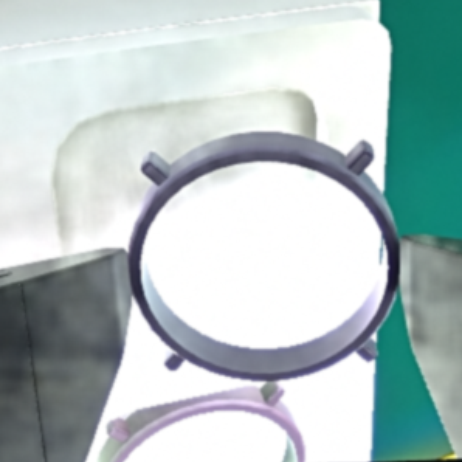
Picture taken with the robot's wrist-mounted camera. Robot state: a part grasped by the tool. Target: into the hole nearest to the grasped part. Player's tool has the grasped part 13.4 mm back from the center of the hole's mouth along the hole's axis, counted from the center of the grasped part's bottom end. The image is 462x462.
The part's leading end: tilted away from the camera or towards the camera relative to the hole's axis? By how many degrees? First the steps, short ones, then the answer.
Leading end at [264, 250]
10 mm back along its center line: [264, 280]
If it were straight, that would be at [281, 284]
The difference has a component of 8.7 px towards the camera
At about 4.53 px/mm, that's 8.7 / 4.53 = 1.9 mm
Its tail end leans asin(1.9 / 10) = 11° that way, so its leading end points away from the camera
Answer: 11 degrees away

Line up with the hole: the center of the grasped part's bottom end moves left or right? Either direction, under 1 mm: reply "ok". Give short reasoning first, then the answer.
Leading end at [264, 250], hole at [197, 224]
Gap along the axis ≈ 13.4 mm
Pushed straight in, it lands at [242, 208]
Its miss has a component of 48.2 px right
Scale that way ≈ 5.43 px/mm
Offset = 48.2 / 5.43 = 8.9 mm
Answer: left

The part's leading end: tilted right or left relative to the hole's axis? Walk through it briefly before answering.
Leading end at [264, 250]
10 mm back along its center line: [264, 280]
If it were straight, that would be at [281, 284]
The difference has a component of 14.2 px left
At about 6.01 px/mm, that's 14.2 / 6.01 = 2.4 mm
Its tail end leans asin(2.4 / 10) = 14° that way, so its leading end points right
Answer: right
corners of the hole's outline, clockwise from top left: [41, 118], [332, 76], [324, 308], [72, 358]
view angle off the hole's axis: 37 degrees
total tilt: 18 degrees
